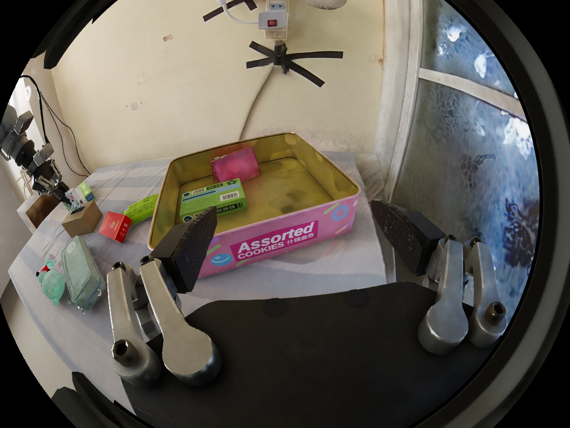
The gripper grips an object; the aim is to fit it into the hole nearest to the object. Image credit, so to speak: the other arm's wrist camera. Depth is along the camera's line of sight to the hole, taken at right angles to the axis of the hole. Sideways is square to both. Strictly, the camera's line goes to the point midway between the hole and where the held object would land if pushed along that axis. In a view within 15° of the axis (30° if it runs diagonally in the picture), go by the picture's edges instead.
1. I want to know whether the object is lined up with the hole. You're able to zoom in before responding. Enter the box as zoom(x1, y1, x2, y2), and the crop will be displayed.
zoom(30, 150, 130, 250)
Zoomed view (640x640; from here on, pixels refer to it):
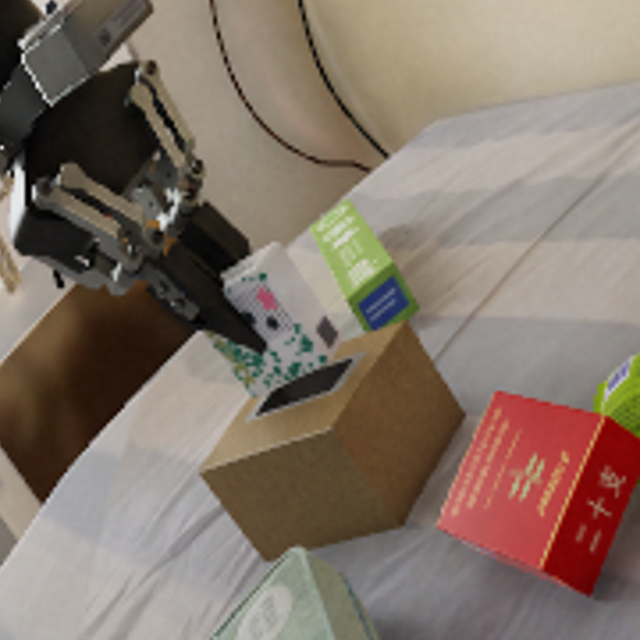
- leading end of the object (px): (298, 368)
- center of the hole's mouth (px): (302, 387)
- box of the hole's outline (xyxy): [253, 356, 355, 416]
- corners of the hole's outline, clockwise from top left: (276, 384), (355, 356), (331, 390), (253, 416)
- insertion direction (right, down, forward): [0.06, 0.75, 0.66]
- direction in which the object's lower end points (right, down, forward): [0.06, 0.68, 0.73]
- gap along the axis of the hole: 8.1 mm
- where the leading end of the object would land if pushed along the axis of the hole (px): (309, 384)
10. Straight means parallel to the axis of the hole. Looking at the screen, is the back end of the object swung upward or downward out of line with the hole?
downward
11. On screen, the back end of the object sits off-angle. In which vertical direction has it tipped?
Down
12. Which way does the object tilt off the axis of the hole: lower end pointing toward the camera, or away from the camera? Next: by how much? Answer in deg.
away, 2 deg
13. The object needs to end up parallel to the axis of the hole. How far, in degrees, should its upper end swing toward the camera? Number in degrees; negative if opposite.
-2
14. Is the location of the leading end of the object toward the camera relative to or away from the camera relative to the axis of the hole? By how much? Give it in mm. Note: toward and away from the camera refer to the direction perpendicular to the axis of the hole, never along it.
Hard to tell from this view: somewhere between 10.0 mm toward and 12.0 mm away. I'd look again from closer, or from another side.
